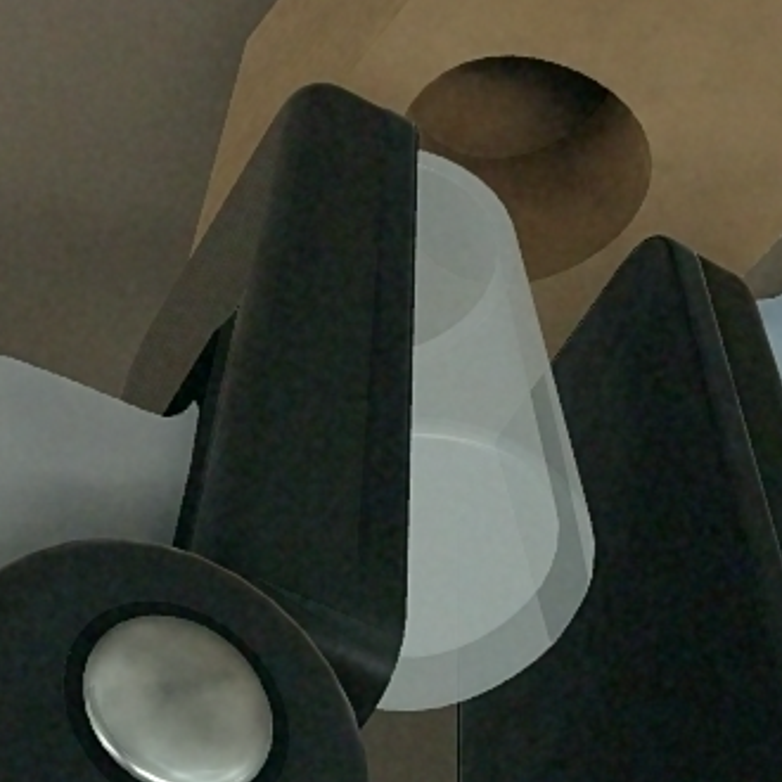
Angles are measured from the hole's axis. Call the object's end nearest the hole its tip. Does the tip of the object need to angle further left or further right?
Further right
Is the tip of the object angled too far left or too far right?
Too far left
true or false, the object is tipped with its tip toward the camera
false
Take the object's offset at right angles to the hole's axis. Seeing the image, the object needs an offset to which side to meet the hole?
The right
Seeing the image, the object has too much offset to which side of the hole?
The left
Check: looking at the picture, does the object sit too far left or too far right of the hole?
Too far left
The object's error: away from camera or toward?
Away from the camera.
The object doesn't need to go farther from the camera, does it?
No, it doesn't.
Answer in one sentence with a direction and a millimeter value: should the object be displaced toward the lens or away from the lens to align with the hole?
It should be displaced 3.5 mm toward the lens.
